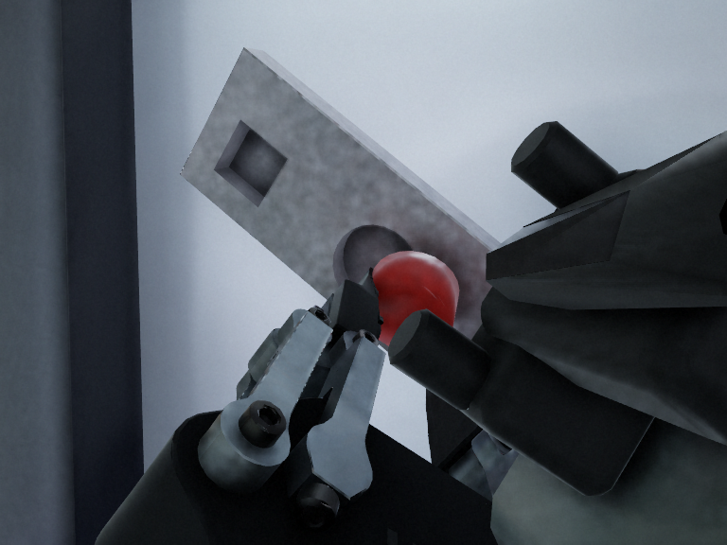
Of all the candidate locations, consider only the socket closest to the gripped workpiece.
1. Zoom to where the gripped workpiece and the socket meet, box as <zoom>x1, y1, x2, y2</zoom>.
<zoom>240, 130, 530, 420</zoom>
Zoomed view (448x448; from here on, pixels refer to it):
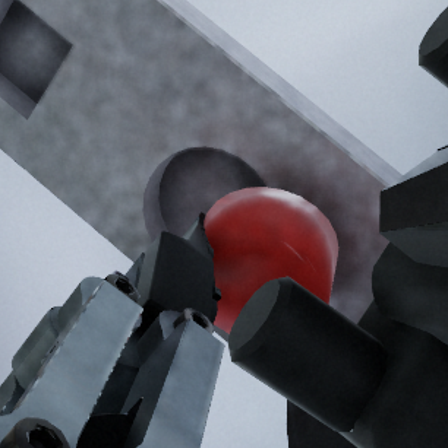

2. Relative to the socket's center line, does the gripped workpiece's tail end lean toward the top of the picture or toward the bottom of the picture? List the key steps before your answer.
Leading end at [269, 243]
10 mm back along its center line: [260, 272]
If it were straight, that would be at [257, 257]
The difference has a component of 15.0 px toward the bottom of the picture
At about 4.33 px/mm, that's 15.0 / 4.33 = 3.5 mm
Its tail end leans asin(3.5 / 10) = 20° that way, so its leading end points toward the top of the picture
Answer: Down

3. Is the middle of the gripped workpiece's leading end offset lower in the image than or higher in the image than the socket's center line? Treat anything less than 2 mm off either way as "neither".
Lower

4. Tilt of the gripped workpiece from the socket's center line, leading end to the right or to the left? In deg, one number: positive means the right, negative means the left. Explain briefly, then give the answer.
Leading end at [269, 243]
10 mm back along its center line: [260, 272]
If it were straight, that would be at [257, 257]
The difference has a component of 3.0 px to the right
At about 4.52 px/mm, that's 3.0 / 4.52 = 0.7 mm
Its tail end leans asin(0.7 / 10) = 4° that way, so its leading end points to the left
Answer: -4
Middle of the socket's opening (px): [207, 215]
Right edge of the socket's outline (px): [275, 222]
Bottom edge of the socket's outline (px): [206, 280]
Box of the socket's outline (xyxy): [142, 146, 275, 280]
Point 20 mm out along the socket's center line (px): [177, 240]
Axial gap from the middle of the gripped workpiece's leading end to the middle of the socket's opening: 5.8 mm
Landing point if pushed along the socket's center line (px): [275, 235]
